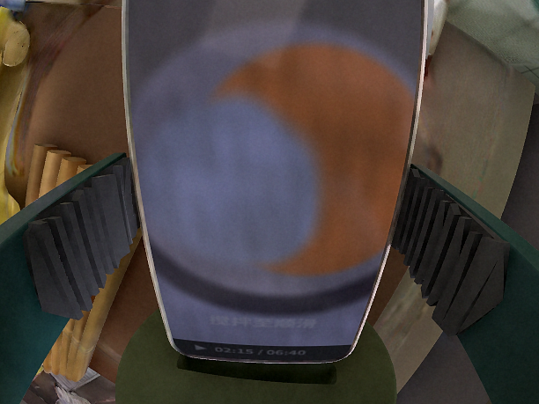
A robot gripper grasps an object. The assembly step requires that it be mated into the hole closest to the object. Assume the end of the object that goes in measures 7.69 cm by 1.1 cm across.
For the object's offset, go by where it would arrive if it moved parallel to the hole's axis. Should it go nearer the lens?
No

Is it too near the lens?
Yes

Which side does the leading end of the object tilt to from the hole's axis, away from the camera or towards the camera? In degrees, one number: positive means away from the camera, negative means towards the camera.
-1.5

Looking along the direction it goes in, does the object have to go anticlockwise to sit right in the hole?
No

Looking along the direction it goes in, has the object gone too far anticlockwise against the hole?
Yes
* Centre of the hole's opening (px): (255, 369)
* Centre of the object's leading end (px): (261, 355)
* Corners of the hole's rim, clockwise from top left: (181, 349), (335, 363), (337, 384), (175, 367)
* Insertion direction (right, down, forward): [-0.01, 0.88, 0.47]
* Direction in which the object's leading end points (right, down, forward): [-0.03, 0.90, 0.44]
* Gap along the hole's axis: 16.9 mm
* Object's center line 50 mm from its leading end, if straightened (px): (263, 268)
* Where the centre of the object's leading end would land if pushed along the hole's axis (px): (260, 373)
